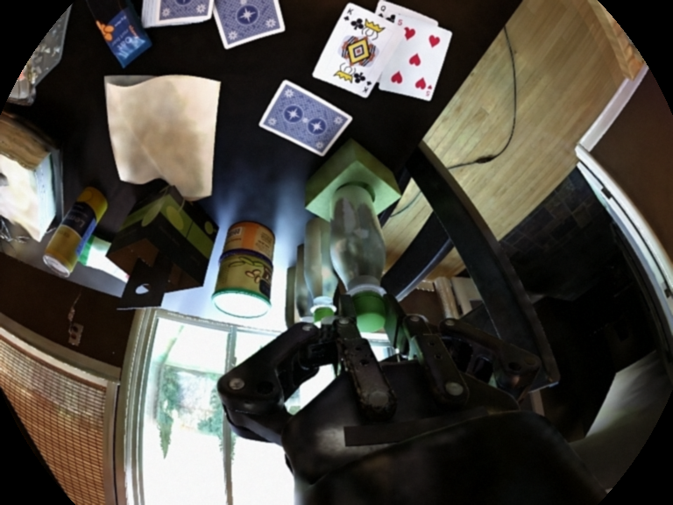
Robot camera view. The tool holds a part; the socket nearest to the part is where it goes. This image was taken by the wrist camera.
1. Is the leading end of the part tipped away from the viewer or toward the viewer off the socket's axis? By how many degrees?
Away, 14 deg
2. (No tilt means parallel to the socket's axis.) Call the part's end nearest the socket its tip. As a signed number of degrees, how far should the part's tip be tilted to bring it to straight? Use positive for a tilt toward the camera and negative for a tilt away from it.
+14°
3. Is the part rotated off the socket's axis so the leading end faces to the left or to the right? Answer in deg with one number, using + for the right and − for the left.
0
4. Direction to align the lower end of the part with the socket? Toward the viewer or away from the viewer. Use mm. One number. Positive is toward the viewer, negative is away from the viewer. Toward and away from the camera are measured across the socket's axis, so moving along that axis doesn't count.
2.5
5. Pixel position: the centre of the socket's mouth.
(354, 198)
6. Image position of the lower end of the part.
(351, 204)
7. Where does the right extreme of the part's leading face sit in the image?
(372, 201)
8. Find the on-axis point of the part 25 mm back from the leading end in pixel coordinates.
(353, 215)
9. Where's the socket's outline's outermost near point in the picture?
(351, 181)
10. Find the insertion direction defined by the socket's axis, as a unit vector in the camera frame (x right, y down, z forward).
[-0.07, -0.79, 0.61]
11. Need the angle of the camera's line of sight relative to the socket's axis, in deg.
41 deg
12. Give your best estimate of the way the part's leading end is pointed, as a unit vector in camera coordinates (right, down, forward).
[-0.02, -0.62, 0.78]
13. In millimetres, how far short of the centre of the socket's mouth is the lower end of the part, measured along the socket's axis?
7.5 mm
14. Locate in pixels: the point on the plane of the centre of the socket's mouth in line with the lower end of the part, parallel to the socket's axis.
(350, 200)
